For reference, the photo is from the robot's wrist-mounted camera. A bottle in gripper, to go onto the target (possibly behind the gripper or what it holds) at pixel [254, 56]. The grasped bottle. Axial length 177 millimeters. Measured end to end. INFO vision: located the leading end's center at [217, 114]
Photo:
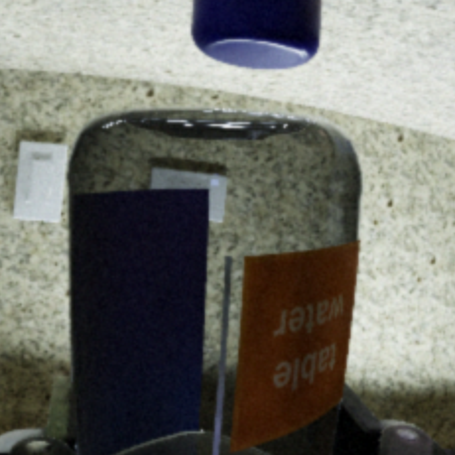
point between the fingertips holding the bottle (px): [193, 398]
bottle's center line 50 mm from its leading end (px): [210, 321]
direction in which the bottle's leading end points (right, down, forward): [0.00, -0.96, -0.29]
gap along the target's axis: 15.2 mm
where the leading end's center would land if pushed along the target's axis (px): [222, 52]
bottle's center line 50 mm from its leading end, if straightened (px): [195, 327]

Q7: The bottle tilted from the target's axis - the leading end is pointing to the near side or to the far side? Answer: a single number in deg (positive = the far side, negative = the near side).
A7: -9

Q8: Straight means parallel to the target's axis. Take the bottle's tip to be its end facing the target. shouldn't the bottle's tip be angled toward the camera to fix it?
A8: no

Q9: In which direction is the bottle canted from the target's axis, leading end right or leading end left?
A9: left

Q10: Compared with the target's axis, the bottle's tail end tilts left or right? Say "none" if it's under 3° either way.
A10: right
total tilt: 10°
